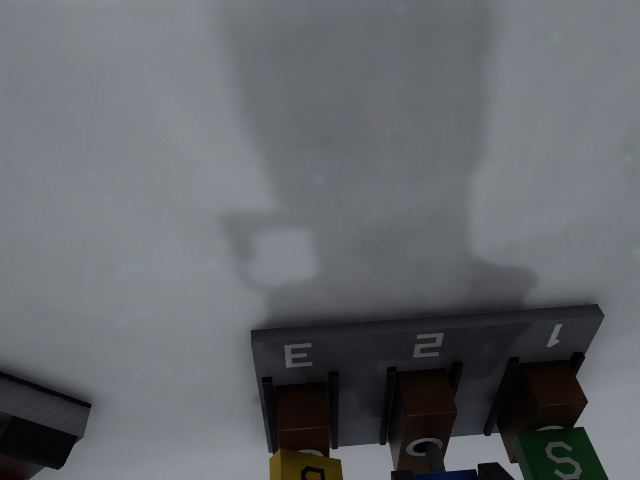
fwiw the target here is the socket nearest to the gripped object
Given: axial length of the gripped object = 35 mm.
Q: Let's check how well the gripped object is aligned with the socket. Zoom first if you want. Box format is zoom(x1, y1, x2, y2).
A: zoom(370, 380, 470, 480)
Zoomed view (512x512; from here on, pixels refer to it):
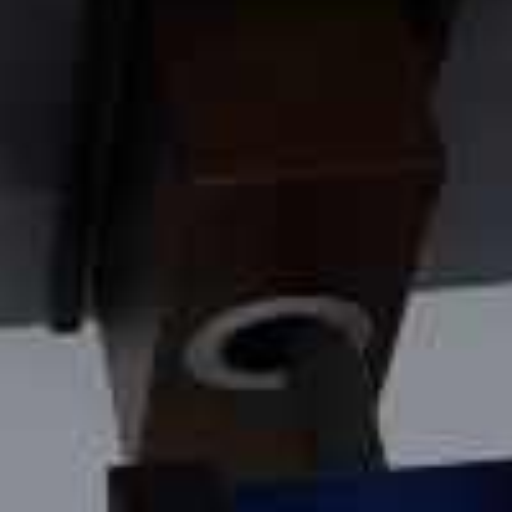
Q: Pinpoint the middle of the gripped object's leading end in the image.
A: (316, 333)
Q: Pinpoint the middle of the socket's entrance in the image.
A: (278, 344)
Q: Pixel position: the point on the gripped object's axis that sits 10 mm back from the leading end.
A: (346, 475)
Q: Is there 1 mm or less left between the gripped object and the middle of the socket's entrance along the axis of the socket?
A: Yes
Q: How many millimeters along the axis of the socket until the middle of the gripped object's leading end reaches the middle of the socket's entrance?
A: 0.6 mm
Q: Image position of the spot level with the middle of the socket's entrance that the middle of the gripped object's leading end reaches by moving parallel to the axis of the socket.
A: (314, 325)
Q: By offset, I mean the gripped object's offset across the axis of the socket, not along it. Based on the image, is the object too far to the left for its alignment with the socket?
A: No
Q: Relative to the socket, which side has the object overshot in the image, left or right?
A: Right
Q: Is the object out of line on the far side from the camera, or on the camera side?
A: On the camera side, 1.8 mm.
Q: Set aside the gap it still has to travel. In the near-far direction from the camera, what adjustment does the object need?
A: Move it farther from the camera.
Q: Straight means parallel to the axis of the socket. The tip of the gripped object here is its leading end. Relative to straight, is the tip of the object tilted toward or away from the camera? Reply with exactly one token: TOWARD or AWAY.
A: TOWARD
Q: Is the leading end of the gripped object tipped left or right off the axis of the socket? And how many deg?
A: Right, 2°
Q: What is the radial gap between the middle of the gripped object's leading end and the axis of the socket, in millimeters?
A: 3.3 mm
